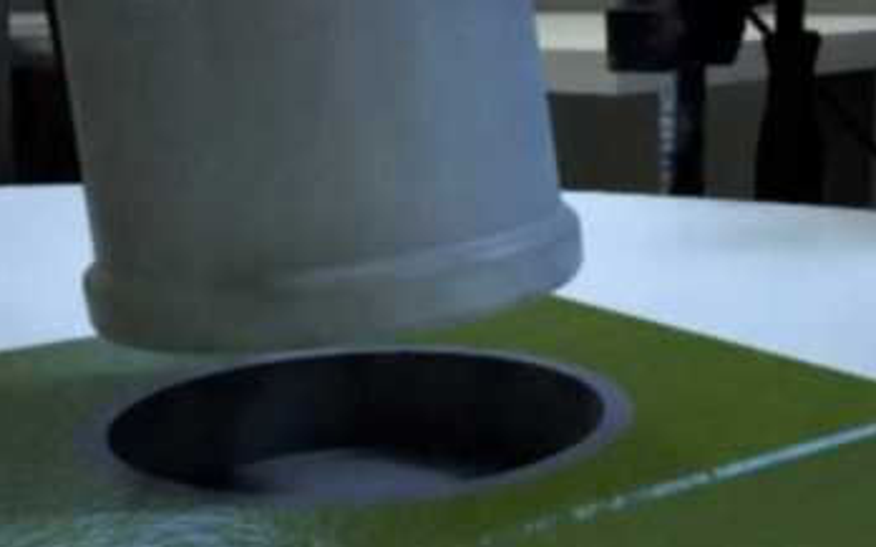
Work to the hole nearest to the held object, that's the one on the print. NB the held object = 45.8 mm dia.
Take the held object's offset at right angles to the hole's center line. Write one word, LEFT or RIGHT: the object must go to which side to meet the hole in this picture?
RIGHT
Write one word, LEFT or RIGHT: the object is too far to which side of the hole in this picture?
LEFT
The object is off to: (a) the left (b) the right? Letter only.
a
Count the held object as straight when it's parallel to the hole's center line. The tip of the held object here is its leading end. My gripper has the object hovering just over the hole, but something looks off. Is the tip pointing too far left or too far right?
Too far right.
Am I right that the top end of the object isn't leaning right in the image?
Yes
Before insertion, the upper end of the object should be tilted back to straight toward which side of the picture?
Right
